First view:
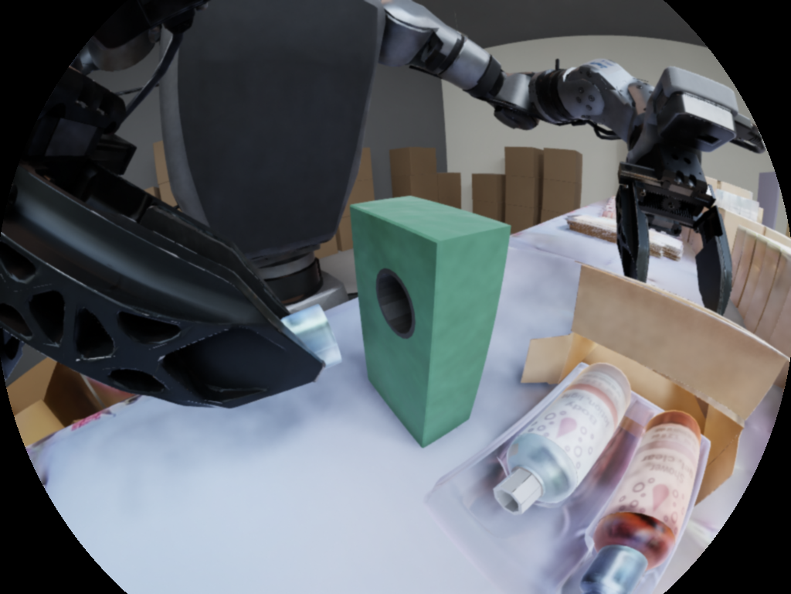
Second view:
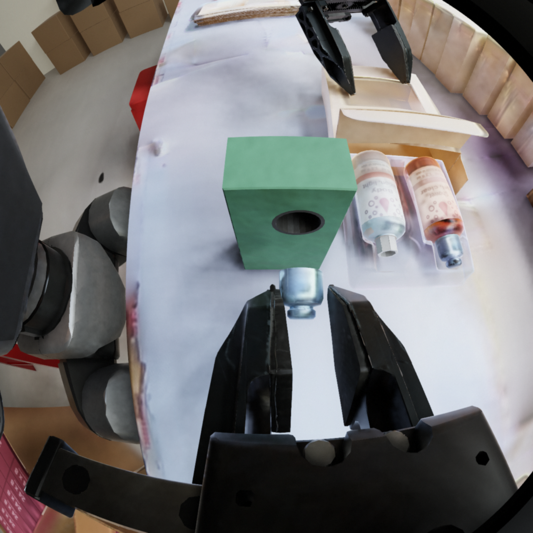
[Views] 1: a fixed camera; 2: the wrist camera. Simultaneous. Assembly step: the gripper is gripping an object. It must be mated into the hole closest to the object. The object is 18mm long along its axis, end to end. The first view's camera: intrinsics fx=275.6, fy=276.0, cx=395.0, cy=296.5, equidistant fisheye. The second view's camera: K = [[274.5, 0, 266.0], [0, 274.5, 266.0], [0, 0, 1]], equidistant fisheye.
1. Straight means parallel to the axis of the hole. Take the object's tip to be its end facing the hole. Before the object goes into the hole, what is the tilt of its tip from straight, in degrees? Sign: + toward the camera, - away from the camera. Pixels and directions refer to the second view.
+4°

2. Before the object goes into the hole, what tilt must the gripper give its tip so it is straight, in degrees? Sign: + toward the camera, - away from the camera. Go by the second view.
-4°

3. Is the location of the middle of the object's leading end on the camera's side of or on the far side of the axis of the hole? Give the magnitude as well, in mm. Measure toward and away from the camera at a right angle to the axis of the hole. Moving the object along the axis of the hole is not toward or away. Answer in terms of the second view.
1.8 mm to the far side

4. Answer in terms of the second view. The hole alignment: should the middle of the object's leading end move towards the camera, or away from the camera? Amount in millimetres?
1.8 mm towards
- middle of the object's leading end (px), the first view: [329, 332]
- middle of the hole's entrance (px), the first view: [393, 304]
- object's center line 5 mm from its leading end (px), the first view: [312, 339]
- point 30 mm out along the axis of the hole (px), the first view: [296, 338]
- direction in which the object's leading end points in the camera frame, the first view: [0.85, -0.34, 0.39]
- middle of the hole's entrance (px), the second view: [298, 223]
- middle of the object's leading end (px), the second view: [300, 272]
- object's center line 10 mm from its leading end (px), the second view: [301, 297]
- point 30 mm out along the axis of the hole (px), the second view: [301, 294]
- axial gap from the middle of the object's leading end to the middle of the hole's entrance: 20.8 mm
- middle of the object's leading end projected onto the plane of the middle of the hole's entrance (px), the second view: [298, 225]
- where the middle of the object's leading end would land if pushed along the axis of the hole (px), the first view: [394, 309]

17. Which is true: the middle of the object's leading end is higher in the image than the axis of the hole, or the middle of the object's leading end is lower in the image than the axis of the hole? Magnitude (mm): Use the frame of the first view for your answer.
1.6 mm lower

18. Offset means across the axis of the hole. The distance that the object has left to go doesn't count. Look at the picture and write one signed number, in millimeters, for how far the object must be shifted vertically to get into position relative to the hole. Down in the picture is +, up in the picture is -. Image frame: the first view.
-1.6 mm
